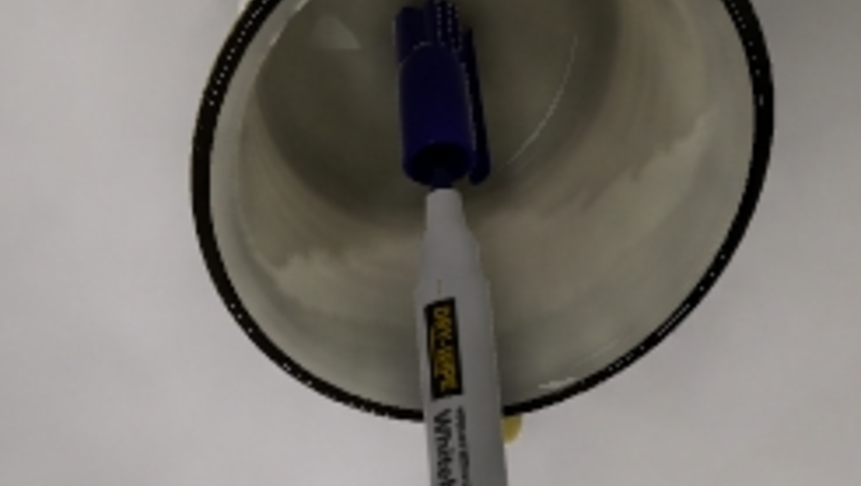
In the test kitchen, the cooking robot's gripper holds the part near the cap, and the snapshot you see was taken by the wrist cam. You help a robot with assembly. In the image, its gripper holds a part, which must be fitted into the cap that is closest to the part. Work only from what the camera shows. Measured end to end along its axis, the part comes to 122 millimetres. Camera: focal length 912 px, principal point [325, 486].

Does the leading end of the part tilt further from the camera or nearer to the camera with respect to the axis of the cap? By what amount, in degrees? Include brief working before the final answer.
If it were straight, the part would be seen about 54° from end-on
It's seen about 56° from end-on
Its back end leans 56 - 54 = 2° further from the camera, so its leading end points nearer to the camera
Answer: nearer, 2 degrees
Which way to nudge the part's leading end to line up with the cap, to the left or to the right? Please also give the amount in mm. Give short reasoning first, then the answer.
Leading end at [440, 167], cap at [439, 163]
Gap along the axis ≈ 0.8 mm
Pushed straight in, it lands at [439, 163]
Its miss has a component of 0.3 px to the right
Scale that way ≈ 4.78 px/mm
Offset = 0.3 / 4.78 = 0.1 mm
Answer: left, 0.1 mm
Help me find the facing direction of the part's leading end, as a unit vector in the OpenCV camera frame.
[-0.05, -0.96, 0.26]
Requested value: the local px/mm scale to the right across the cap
4.8
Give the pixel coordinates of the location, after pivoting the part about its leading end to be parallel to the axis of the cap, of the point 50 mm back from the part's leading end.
[460, 383]
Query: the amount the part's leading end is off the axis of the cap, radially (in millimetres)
0.1 mm
